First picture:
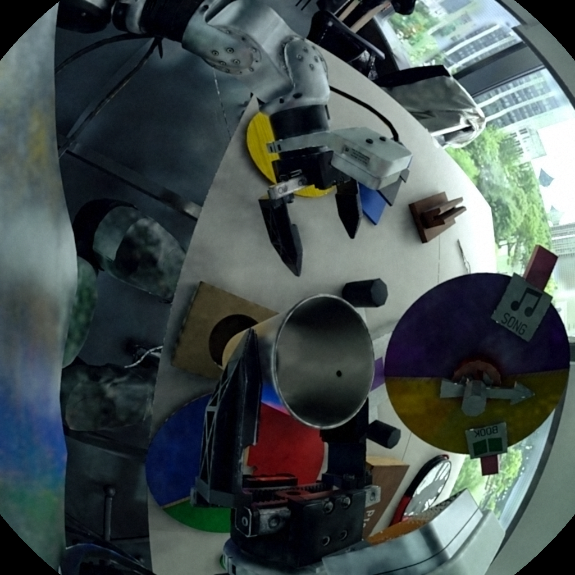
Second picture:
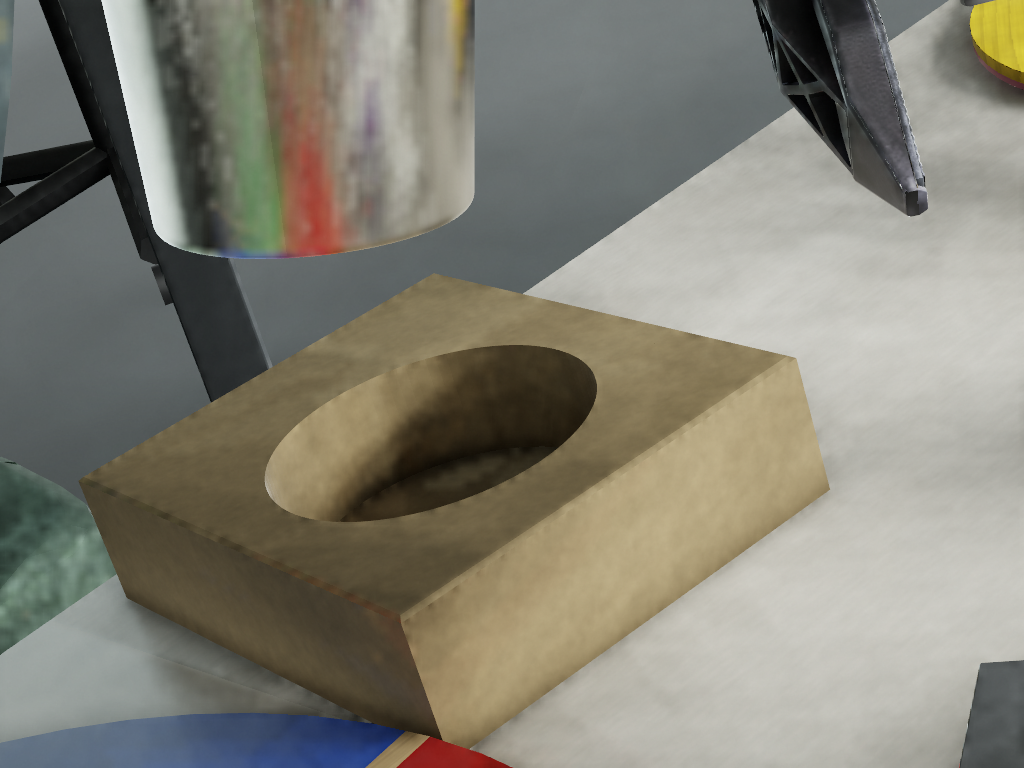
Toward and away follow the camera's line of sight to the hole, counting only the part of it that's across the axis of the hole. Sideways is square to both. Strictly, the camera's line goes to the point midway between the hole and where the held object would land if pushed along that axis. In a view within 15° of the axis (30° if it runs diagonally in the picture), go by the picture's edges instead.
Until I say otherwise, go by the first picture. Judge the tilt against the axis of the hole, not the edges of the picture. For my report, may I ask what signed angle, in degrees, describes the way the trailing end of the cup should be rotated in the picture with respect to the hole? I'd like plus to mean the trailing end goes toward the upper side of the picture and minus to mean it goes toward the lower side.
-12.8°
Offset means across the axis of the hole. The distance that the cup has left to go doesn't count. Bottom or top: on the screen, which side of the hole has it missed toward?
bottom
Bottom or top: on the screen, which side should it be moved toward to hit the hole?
top
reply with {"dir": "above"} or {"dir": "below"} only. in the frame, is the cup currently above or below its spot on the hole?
{"dir": "below"}
